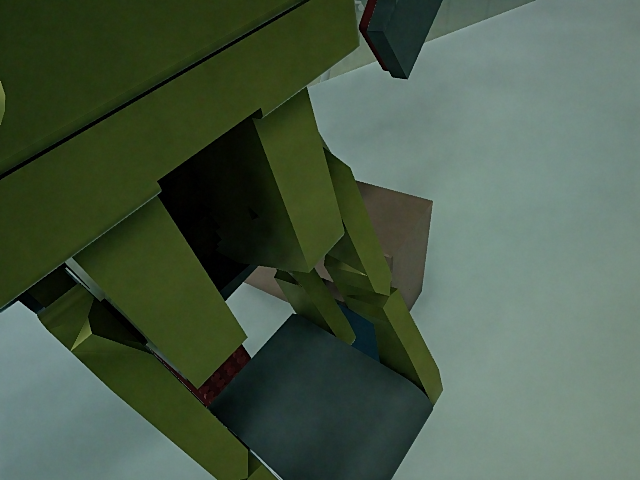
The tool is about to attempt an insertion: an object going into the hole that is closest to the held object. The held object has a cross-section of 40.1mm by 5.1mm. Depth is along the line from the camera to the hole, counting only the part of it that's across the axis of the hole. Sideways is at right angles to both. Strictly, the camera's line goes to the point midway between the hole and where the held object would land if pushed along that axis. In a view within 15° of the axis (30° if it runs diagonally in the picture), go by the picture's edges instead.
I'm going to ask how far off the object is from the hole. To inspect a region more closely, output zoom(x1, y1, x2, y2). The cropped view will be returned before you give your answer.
zoom(180, 110, 540, 470)
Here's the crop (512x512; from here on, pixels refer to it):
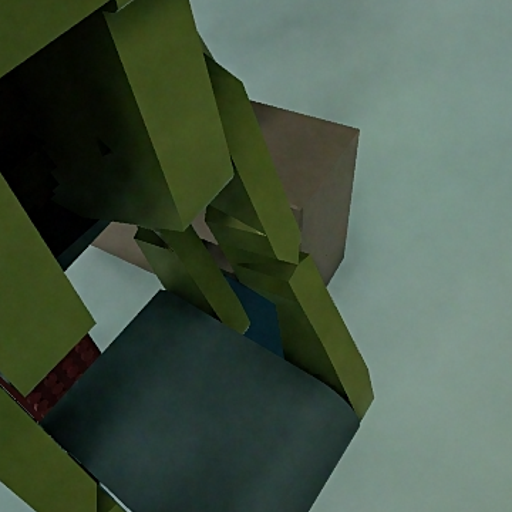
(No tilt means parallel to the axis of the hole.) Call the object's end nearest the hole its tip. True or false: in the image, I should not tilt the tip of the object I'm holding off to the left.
False
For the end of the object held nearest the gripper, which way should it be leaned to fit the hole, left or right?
right
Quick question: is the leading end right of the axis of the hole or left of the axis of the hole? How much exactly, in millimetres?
23 mm right
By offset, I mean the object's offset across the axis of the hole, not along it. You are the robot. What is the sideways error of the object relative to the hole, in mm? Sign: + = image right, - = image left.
+23 mm
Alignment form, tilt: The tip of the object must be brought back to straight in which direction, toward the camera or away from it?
The tip must be brought back 9.9° away from the camera.
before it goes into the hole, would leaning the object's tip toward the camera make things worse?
yes
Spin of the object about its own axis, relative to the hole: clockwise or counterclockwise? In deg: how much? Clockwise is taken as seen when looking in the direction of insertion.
6.7 deg counterclockwise
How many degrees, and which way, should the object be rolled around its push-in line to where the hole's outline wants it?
6.7° clockwise.
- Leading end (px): [260, 295]
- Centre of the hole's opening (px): [196, 247]
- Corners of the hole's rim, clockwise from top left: [133, 210], [264, 263], [264, 287], [138, 233]
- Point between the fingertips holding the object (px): [137, 449]
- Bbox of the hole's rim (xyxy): [133, 210, 264, 287]
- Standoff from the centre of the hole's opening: 3 mm
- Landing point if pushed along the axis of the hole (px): [265, 287]
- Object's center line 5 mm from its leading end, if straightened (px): [251, 307]
